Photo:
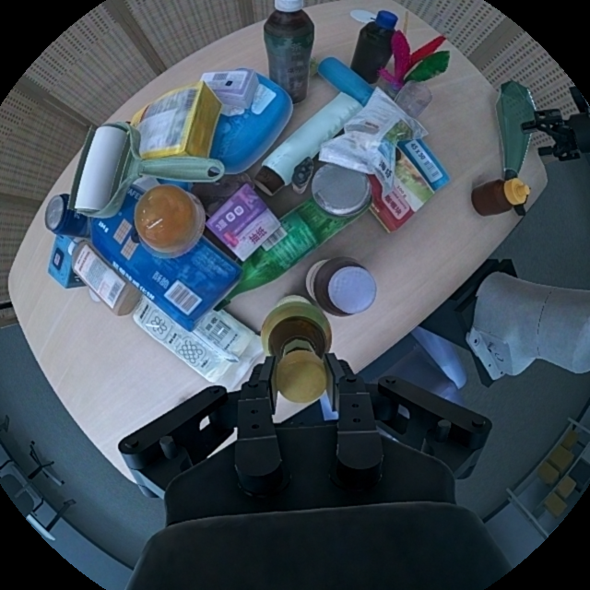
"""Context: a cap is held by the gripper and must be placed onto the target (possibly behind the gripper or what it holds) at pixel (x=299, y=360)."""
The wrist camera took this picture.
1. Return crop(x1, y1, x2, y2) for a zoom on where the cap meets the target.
crop(260, 300, 360, 400)
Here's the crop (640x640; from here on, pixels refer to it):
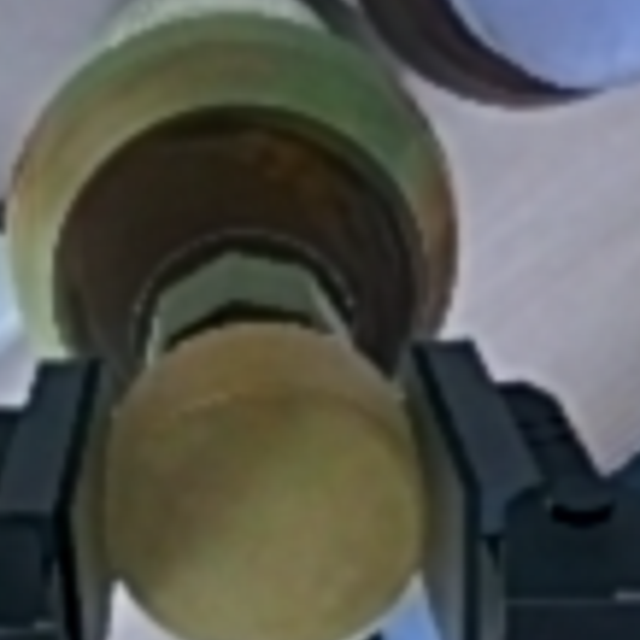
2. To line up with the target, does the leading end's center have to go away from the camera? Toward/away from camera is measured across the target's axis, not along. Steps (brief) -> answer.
Leading end at (259, 456), target at (250, 388)
Gap along the axis ≈ 23.5 mm
Pushed straight on, it lands at (251, 373)
Its miss has a component of 15.4 px toward the camera
Scale that way ≈ 7.9 px/mm
Offset = 15.4 / 7.9 = 1.9 mm
So: Yes
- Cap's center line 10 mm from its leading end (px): (264, 504)
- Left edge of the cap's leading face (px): (108, 469)
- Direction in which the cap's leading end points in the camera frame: [-0.02, -0.16, 0.99]
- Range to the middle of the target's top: 18.1 cm
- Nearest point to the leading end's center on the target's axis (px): (258, 474)
